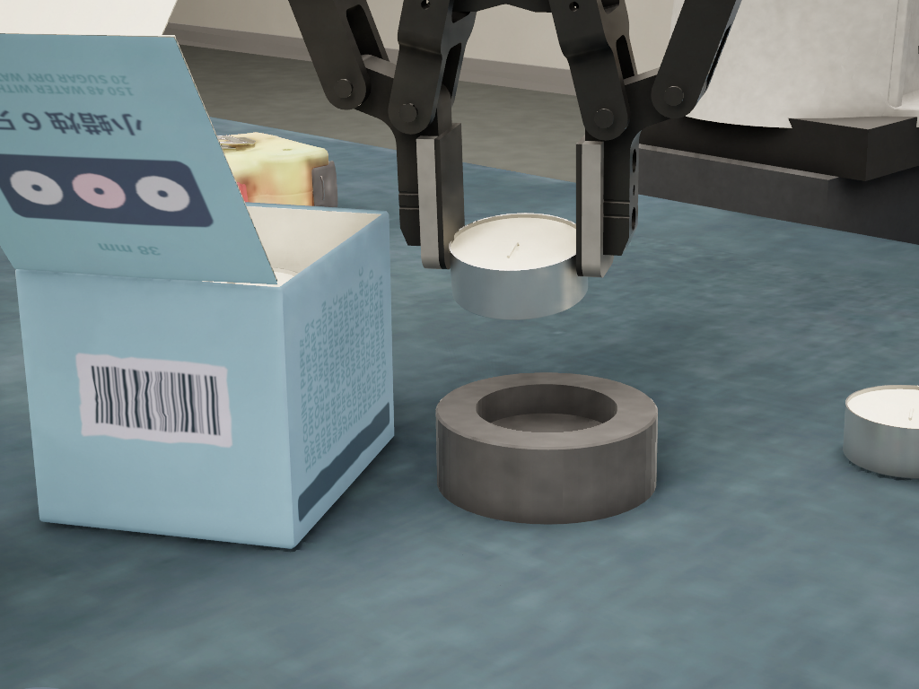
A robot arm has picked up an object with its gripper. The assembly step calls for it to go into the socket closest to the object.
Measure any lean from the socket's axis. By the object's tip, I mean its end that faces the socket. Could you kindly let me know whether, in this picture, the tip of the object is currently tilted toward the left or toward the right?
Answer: The tip is tilted toward the right.
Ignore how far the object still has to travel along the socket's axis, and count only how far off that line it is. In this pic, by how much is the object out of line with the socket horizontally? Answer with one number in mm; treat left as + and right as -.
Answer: +7.4 mm
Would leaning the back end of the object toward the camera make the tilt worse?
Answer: Yes
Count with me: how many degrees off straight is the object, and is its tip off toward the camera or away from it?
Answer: 10 degrees, away from the camera.
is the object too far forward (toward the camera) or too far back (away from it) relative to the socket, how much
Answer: too far back, 8.8 mm
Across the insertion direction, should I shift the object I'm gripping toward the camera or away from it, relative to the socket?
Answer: I should shift it toward the camera.
